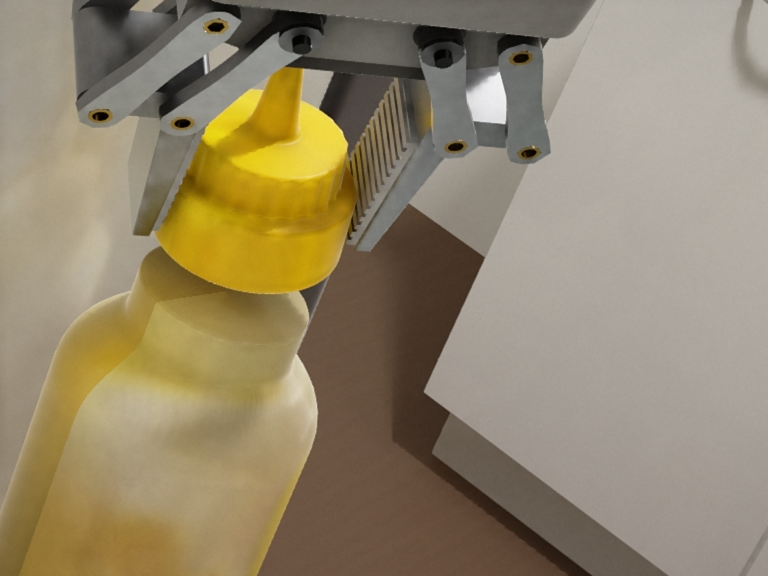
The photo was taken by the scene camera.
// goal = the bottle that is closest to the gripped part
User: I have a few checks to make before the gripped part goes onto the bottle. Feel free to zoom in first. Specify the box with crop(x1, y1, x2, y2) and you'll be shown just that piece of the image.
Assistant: crop(60, 0, 450, 390)
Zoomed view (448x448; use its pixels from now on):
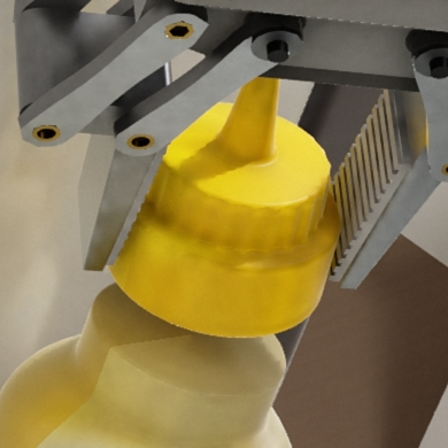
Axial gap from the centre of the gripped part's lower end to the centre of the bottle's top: 18 mm
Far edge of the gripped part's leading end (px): [235, 207]
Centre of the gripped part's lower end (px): [213, 267]
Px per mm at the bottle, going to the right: 4.1
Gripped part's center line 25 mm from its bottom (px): [235, 183]
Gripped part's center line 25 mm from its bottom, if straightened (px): [247, 180]
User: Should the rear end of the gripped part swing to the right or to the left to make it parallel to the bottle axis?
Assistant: Right
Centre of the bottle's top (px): [190, 334]
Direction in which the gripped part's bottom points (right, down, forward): [-0.24, 0.77, 0.60]
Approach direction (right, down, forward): [-0.35, 0.80, 0.48]
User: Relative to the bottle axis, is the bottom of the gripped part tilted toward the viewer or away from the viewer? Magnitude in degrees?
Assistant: Away, 7 deg
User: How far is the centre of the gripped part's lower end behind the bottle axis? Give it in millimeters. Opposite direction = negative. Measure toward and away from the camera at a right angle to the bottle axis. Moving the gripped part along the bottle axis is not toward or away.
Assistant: 4
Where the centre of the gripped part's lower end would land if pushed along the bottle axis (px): [190, 325]
